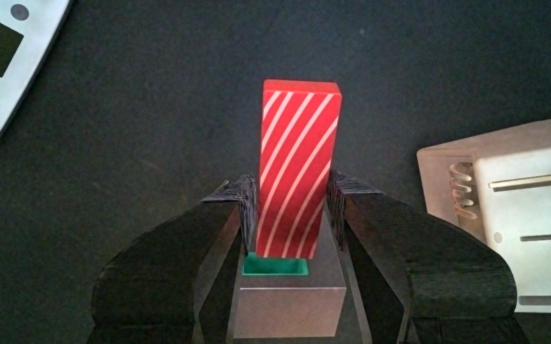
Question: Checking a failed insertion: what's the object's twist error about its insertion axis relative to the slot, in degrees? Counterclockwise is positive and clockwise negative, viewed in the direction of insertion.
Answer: -2°
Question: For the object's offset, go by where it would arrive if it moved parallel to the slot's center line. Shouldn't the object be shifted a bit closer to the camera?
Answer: No
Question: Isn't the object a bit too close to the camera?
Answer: Yes
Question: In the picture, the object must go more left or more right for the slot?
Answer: More left
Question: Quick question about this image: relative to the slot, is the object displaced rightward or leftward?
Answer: It's displaced rightward.
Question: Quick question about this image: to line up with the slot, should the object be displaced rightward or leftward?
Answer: It should be displaced leftward.
